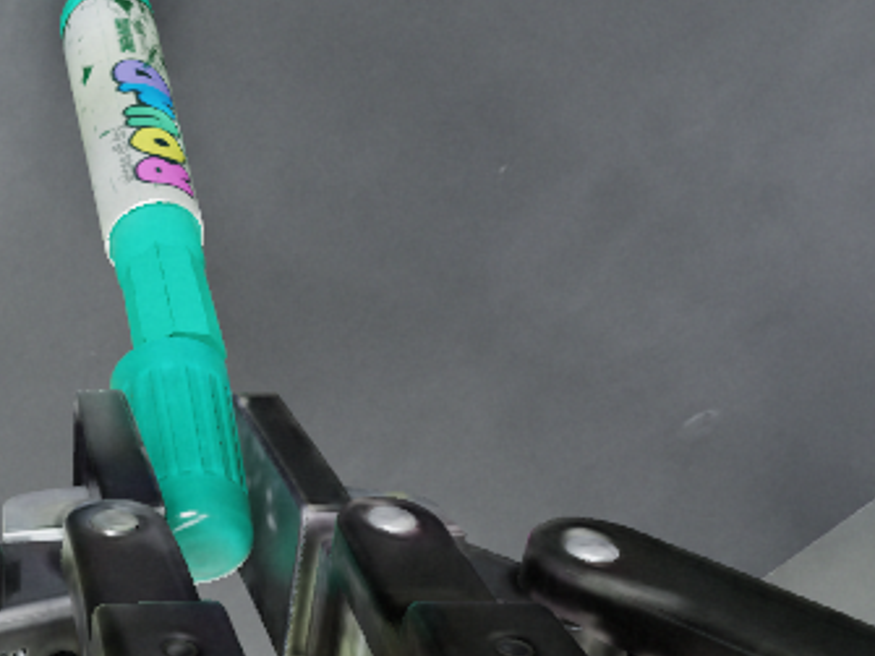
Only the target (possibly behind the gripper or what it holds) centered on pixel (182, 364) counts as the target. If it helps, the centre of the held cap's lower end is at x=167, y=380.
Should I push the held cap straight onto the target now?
No. Shift the held cap 2.6 mm to the right and 1.5 mm toward the viewer. Then push it straight on.
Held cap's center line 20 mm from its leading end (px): x=184, y=481
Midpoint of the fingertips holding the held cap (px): x=167, y=459
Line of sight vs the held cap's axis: 44 degrees
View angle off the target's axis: 42 degrees
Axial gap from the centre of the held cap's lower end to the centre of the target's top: 1.2 mm
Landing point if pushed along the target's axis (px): x=166, y=375
